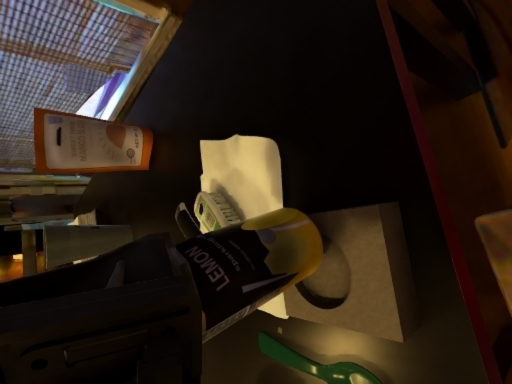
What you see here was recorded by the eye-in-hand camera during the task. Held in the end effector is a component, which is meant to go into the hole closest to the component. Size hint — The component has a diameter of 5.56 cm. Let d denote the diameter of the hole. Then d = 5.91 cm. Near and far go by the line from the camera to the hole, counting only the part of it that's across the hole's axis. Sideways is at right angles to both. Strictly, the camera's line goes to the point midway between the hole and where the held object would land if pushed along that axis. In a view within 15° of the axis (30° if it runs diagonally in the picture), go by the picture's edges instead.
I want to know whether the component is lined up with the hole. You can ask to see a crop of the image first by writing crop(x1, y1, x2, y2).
crop(150, 40, 440, 330)
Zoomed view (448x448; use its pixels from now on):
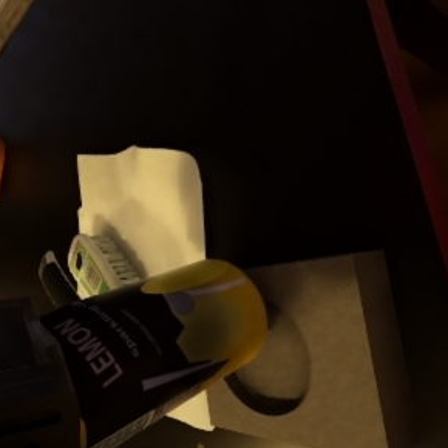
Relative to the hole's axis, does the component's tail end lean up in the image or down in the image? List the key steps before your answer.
Leading end at [229, 306]
50 mm back along its center line: [160, 339]
If it were straight, that would be at [156, 322]
The difference has a component of 17.5 px down in the image
At about 2.28 px/mm, that's 17.5 / 2.28 = 7.7 mm
Its tail end leans asin(7.7 / 50) = 9° that way, so its leading end points up in the image
=> Down
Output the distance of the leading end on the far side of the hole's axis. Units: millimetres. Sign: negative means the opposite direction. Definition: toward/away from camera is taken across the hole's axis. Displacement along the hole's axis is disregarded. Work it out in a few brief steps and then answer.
Leading end at [229, 306], hole at [258, 355]
Gap along the axis ≈ 4.5 mm
Pushed straight in, it lands at [235, 305]
Its miss has a component of 6.8 px away from the camera
Scale that way ≈ 1.46 px/mm
Offset = 6.8 / 1.46 = 4.7 mm
=> 4.7
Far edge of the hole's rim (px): [218, 363]
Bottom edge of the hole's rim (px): [276, 416]
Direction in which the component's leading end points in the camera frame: [0.72, -0.18, 0.67]
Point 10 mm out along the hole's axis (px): [245, 359]
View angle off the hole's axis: 41 deg
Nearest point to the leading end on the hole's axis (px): [252, 357]
